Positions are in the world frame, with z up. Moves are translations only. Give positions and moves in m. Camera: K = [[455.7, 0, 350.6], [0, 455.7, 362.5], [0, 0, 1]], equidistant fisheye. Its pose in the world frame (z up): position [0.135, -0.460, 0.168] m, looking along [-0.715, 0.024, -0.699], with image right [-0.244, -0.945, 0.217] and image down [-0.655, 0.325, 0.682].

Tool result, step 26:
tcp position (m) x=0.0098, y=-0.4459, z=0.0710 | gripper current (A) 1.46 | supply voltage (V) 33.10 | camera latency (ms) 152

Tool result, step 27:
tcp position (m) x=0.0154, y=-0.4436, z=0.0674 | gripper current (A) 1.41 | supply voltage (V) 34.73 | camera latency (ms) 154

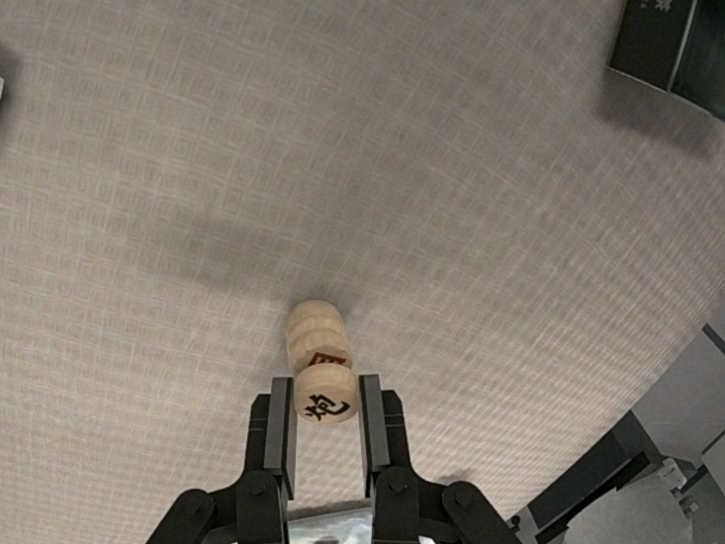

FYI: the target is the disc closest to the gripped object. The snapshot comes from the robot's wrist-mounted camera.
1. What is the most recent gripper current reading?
1.41 A
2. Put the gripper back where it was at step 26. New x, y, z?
x=0.0098, y=-0.4459, z=0.0710
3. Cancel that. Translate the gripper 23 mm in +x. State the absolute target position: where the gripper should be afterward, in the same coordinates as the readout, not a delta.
x=0.0384, y=-0.4436, z=0.0674
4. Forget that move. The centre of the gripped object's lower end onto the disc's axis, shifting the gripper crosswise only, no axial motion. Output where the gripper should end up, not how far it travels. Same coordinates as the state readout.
x=0.0157, y=-0.4435, z=0.0674
